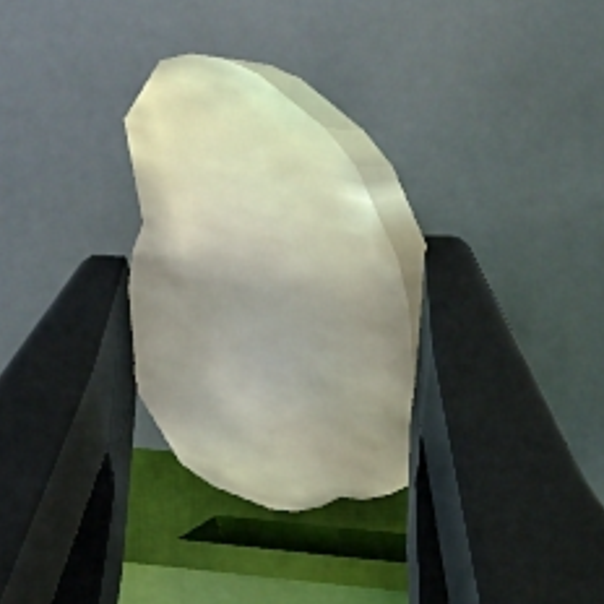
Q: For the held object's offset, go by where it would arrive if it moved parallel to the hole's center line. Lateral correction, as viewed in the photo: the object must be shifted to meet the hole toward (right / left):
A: Right
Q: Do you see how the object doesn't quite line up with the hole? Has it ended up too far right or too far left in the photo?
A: It's ended up too far left.
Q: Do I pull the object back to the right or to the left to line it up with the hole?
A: right
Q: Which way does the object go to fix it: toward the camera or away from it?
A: Toward the camera, 2.9 mm.
